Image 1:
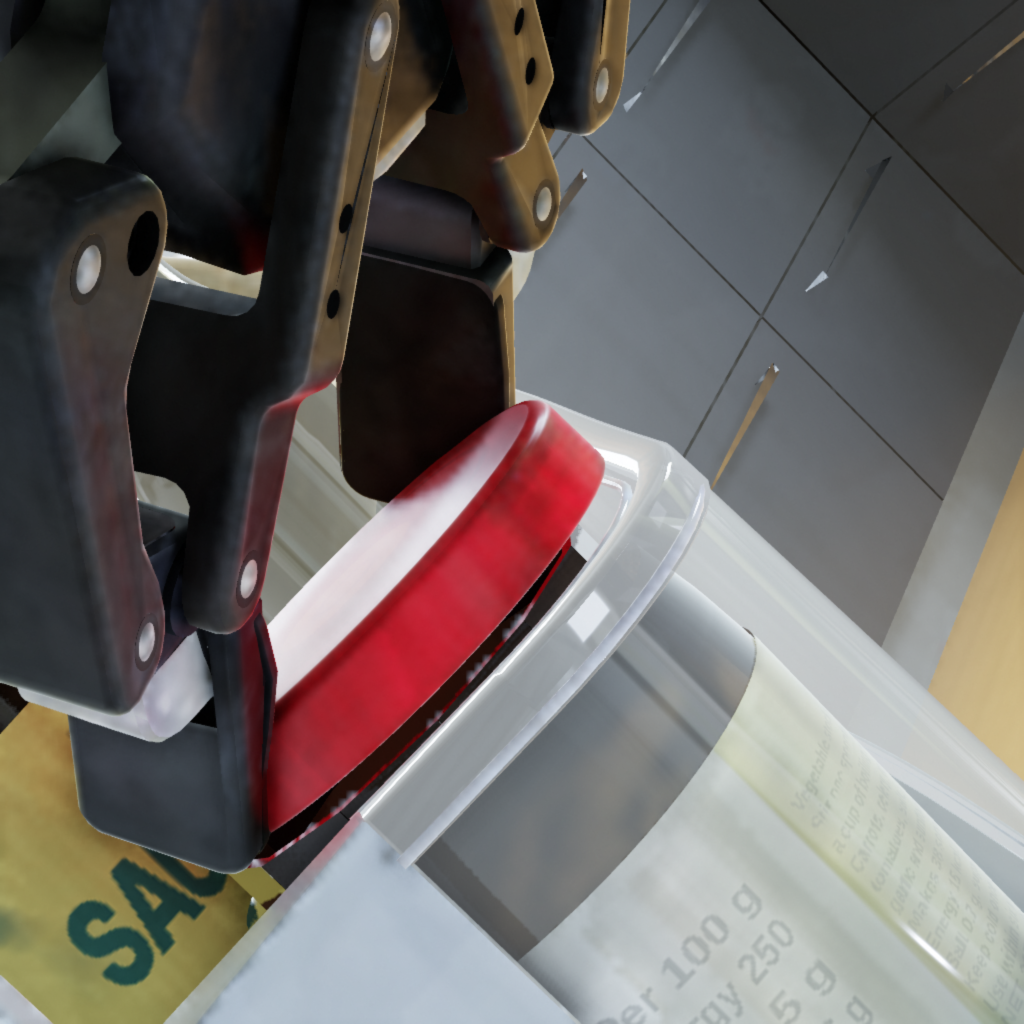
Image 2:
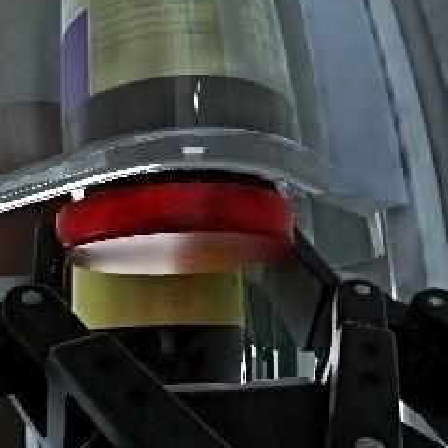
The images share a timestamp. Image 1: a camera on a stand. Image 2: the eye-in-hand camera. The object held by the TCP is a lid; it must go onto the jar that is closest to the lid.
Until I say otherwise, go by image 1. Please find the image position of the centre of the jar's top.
(396, 689)
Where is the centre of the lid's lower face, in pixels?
(411, 652)
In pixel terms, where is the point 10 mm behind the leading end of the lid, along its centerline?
(351, 592)
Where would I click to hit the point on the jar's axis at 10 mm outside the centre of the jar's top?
(335, 631)
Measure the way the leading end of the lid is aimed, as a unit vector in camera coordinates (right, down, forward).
[0.70, 0.70, 0.15]
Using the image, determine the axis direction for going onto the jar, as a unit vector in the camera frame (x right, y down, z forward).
[0.71, 0.69, 0.16]
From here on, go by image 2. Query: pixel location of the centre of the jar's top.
(184, 213)
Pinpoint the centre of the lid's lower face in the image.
(174, 217)
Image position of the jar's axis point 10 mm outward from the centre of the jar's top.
(186, 249)
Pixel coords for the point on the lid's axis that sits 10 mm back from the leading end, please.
(175, 253)
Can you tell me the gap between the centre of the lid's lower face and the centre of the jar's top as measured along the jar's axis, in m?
0.0017
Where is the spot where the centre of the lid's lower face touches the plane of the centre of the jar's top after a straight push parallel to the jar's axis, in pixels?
(173, 211)
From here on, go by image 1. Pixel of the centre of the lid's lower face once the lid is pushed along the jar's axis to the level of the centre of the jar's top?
(421, 661)
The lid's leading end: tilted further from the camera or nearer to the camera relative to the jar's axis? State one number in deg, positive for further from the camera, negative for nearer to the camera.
-1
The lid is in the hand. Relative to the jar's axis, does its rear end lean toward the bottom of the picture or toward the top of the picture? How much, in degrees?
1° up
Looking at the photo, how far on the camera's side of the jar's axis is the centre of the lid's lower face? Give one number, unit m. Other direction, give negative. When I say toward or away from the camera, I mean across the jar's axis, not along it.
-0.0007
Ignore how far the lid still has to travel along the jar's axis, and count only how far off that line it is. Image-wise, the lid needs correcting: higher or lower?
Lower
